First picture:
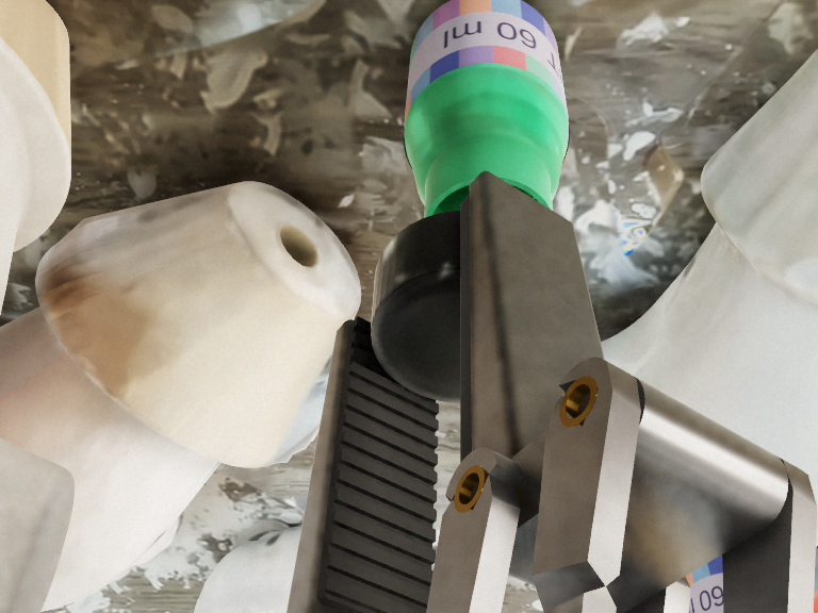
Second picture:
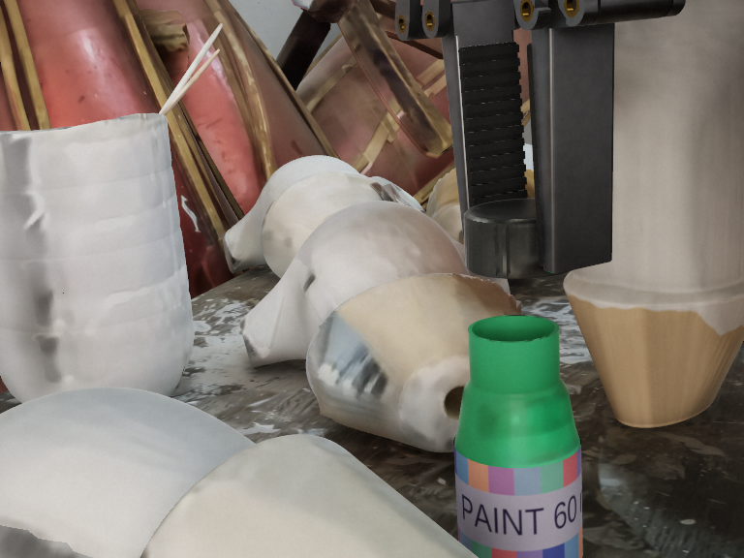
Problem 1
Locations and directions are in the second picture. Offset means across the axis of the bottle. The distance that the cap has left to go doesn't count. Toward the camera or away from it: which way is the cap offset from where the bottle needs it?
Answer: Away
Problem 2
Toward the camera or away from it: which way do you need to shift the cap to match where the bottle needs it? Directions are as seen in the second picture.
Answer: Toward
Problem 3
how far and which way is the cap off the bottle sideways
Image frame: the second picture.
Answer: 3.7 mm right
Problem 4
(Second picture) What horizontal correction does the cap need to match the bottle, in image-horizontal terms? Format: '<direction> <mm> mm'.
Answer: left 3.7 mm
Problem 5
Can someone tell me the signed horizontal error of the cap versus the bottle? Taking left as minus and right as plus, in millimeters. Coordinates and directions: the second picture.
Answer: +3.7 mm
